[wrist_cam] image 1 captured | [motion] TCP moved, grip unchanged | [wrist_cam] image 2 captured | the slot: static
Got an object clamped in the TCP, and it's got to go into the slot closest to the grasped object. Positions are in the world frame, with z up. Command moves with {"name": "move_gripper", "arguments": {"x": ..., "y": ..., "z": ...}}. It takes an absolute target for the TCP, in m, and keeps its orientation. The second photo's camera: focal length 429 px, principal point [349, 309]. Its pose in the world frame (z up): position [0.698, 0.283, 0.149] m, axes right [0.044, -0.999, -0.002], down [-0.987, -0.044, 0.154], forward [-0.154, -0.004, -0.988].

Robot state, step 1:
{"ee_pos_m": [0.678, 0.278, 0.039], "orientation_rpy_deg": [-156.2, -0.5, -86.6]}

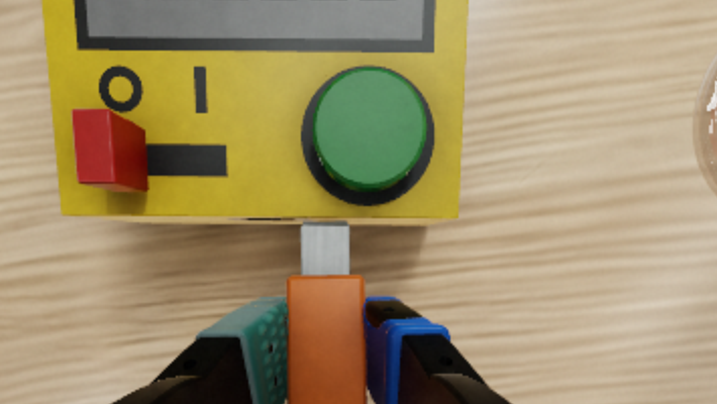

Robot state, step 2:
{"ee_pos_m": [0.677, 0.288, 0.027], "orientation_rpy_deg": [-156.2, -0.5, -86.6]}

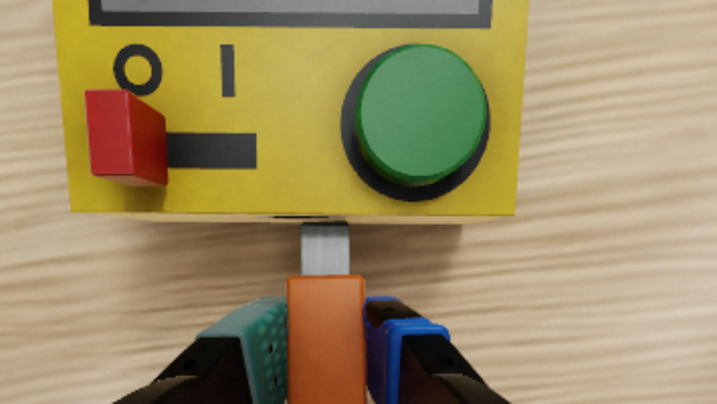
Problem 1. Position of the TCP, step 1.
[0.678, 0.278, 0.039]

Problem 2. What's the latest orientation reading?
[-156.2, -0.5, -86.6]
